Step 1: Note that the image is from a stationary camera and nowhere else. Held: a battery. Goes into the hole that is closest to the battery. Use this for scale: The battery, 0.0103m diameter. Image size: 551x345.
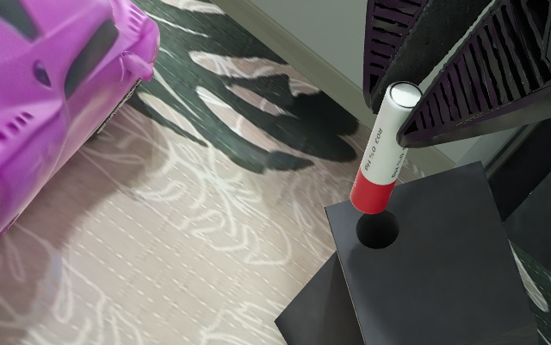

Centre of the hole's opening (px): (377, 229)
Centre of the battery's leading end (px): (367, 202)
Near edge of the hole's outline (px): (382, 248)
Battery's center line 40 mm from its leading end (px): (402, 105)
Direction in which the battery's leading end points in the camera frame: [-0.19, 0.62, 0.76]
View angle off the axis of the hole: 24.5°
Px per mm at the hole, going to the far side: 3.3
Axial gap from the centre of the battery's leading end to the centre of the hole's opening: 1.48 cm
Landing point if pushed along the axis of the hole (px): (372, 224)
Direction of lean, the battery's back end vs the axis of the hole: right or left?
Right
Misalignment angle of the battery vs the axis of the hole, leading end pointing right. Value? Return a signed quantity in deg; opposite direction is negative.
-21.0
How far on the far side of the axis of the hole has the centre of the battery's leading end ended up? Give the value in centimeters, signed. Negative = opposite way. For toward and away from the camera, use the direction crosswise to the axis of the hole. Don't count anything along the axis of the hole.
0.15
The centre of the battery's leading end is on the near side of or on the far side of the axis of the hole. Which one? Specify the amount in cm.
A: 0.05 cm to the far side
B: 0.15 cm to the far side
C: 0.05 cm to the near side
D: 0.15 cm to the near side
B
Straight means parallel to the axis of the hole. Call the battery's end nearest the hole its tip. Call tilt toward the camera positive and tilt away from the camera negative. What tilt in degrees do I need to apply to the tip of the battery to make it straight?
-10.3°
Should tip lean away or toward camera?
away
